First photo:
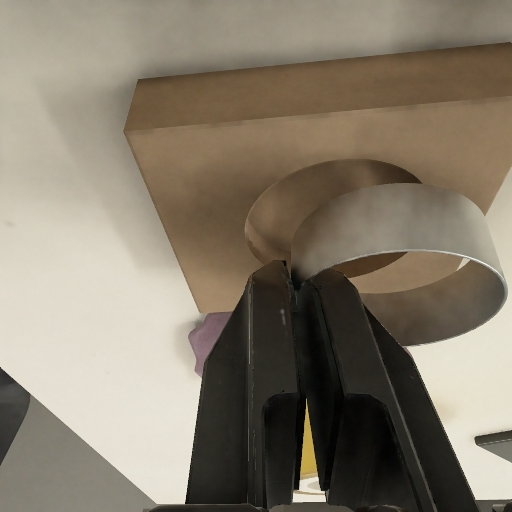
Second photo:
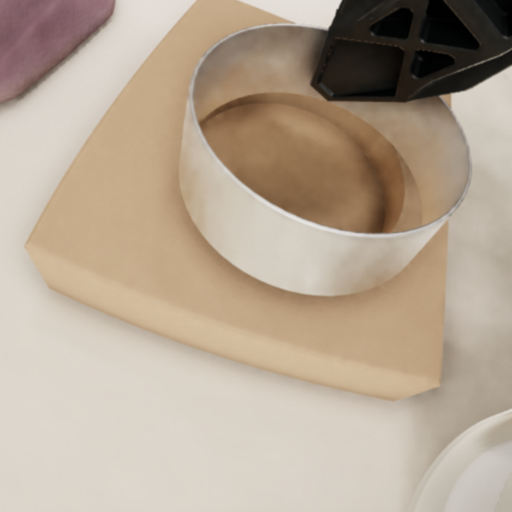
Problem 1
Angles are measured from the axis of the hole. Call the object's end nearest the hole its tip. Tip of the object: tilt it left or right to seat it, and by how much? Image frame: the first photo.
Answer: Left by 5°
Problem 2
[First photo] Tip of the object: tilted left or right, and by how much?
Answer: Right by 5°
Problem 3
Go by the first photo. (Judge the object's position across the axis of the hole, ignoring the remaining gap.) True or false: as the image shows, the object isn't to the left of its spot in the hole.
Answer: True
